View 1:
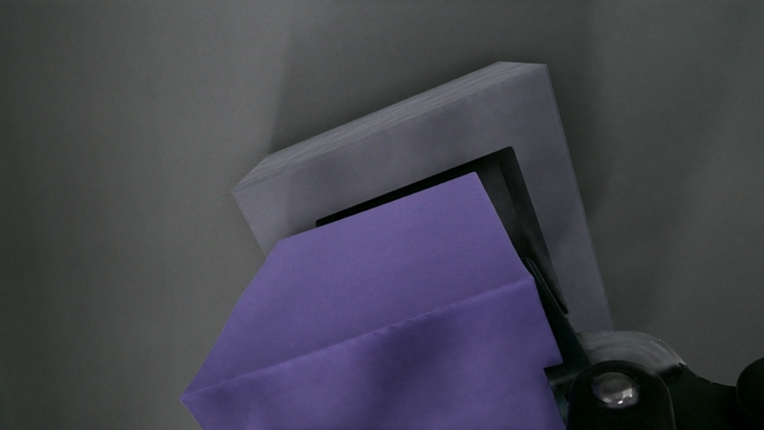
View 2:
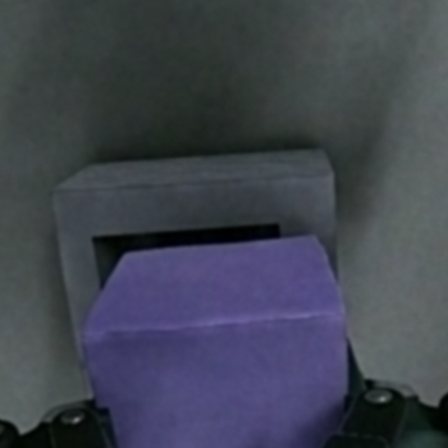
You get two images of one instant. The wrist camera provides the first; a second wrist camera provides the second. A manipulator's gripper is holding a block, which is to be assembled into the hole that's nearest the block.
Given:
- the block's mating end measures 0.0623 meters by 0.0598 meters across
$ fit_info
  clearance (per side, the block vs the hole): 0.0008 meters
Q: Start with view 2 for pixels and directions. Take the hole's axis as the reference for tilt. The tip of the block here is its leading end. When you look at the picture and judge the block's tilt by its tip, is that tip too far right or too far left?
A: The tip is too far left.
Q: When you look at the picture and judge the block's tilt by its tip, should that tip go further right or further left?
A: The tip should go further right.
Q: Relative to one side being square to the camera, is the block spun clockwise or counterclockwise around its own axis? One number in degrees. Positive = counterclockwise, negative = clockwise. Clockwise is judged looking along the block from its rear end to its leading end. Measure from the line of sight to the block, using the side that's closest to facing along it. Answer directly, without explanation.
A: 5
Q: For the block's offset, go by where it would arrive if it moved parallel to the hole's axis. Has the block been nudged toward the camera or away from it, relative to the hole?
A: Toward it
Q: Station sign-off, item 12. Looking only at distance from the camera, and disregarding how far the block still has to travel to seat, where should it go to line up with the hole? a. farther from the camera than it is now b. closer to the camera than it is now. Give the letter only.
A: a
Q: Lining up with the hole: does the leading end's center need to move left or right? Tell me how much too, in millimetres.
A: left, 12 mm
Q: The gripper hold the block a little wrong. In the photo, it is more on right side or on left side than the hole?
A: Right side
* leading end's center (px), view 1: (410, 293)
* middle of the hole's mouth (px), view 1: (445, 270)
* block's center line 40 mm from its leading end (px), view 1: (408, 386)
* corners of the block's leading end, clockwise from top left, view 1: (277, 240), (479, 168), (537, 344), (354, 394)
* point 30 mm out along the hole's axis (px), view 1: (462, 323)
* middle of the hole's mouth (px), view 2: (193, 314)
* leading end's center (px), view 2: (226, 324)
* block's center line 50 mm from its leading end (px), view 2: (226, 408)
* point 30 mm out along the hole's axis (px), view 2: (180, 355)
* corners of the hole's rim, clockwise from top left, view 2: (91, 233), (279, 223), (288, 385), (116, 388)
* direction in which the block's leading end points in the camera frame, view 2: [-0.02, -0.20, 0.98]
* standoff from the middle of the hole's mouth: 8 mm
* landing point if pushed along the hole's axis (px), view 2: (228, 315)
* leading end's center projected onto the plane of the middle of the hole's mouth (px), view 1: (408, 281)
